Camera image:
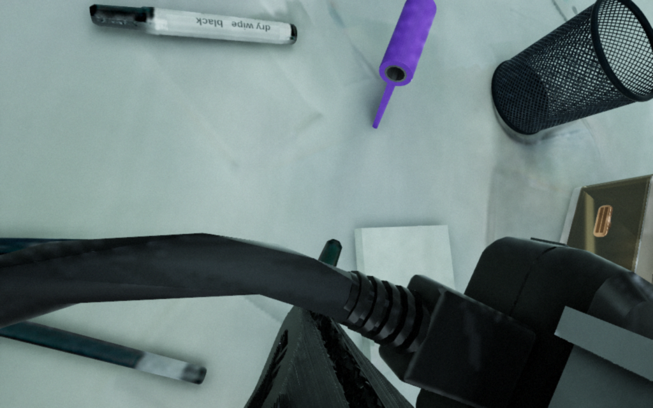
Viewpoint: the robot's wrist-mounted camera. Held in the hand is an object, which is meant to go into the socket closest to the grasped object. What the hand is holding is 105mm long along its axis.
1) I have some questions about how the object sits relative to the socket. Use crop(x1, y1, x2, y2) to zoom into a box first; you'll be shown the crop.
crop(220, 20, 530, 330)
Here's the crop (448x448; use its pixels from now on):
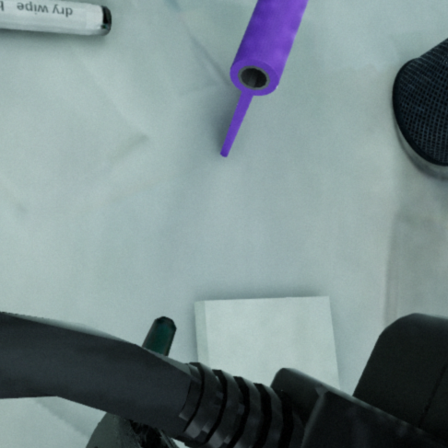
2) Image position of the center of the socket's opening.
[253, 78]
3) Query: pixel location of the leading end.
[167, 318]
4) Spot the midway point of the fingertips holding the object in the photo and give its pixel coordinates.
[124, 422]
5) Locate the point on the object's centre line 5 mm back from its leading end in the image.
[162, 332]
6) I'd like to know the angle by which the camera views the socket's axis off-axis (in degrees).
49°
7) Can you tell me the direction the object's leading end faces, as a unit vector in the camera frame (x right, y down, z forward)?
[0.36, -0.88, 0.30]
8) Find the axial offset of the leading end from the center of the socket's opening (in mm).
110 mm
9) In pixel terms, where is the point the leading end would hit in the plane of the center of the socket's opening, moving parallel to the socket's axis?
[261, 69]
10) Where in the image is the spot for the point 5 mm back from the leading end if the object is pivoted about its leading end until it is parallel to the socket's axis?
[162, 332]
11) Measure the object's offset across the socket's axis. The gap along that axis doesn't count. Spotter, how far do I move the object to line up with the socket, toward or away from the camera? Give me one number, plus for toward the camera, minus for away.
-6 mm
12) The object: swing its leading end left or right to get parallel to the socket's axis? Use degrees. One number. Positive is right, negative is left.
-1
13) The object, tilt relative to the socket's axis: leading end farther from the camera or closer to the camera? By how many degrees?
farther, 1°
